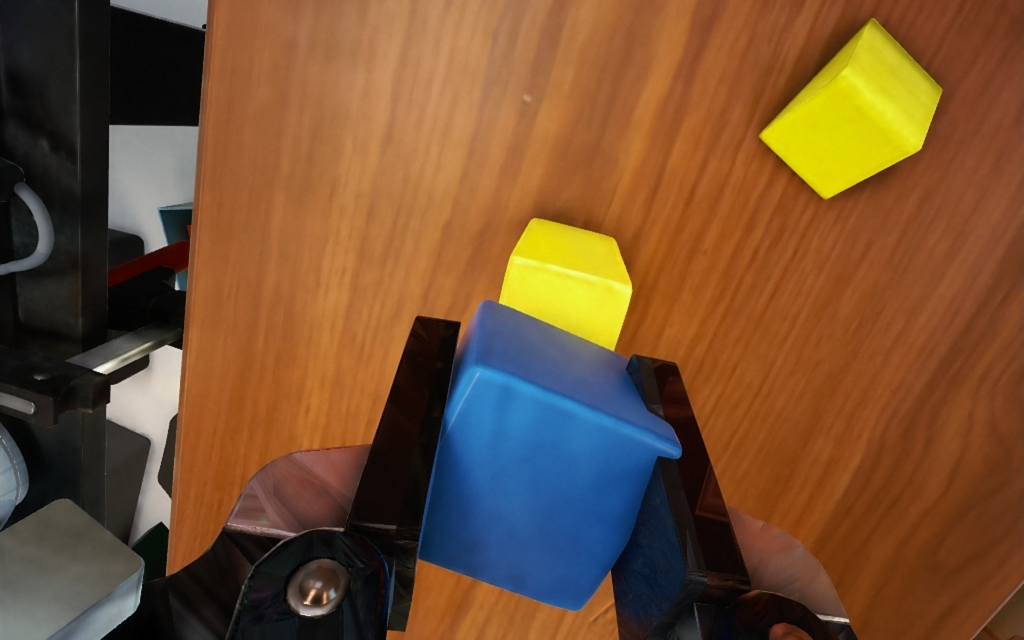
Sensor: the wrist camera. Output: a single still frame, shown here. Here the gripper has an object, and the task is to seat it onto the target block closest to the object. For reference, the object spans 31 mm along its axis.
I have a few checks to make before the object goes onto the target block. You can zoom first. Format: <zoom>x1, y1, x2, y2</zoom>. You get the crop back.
<zoom>350, 170, 790, 610</zoom>
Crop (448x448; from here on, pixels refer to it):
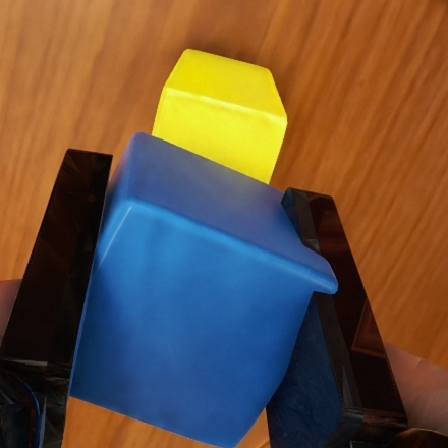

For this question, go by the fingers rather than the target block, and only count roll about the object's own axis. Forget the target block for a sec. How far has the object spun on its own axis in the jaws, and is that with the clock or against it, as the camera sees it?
13.1 degrees with the clock

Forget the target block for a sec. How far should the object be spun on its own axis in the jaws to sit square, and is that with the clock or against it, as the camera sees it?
13.1 degrees against the clock

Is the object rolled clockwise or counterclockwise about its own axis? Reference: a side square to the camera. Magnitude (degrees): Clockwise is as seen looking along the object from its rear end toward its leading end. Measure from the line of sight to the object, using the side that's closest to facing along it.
clockwise, 28.7°

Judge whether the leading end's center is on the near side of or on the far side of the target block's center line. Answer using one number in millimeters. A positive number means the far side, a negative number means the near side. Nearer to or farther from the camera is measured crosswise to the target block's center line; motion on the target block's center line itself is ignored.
3.6

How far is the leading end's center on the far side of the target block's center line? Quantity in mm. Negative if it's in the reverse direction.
3.6

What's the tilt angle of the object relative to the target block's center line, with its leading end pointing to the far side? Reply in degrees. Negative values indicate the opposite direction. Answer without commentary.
2.5

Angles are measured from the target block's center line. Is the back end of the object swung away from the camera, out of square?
No

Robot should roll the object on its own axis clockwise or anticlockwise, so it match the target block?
anticlockwise

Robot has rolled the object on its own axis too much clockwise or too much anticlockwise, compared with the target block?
clockwise

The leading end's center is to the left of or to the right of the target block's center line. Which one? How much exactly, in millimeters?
left, 4.4 mm

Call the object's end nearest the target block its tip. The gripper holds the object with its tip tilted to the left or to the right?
The tip is tilted to the left.

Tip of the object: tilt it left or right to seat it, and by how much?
Right by 7.2°
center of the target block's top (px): (209, 162)
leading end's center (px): (176, 229)
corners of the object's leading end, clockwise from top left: (134, 123), (288, 191), (213, 322), (69, 266)
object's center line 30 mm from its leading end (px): (183, 335)
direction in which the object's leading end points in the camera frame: [-0.01, -0.31, 0.95]
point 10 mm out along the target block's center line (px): (207, 179)
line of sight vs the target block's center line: 20.7°
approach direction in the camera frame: [0.12, -0.33, 0.94]
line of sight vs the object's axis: 26.5°
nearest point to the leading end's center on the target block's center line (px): (203, 216)
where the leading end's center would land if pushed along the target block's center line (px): (188, 173)
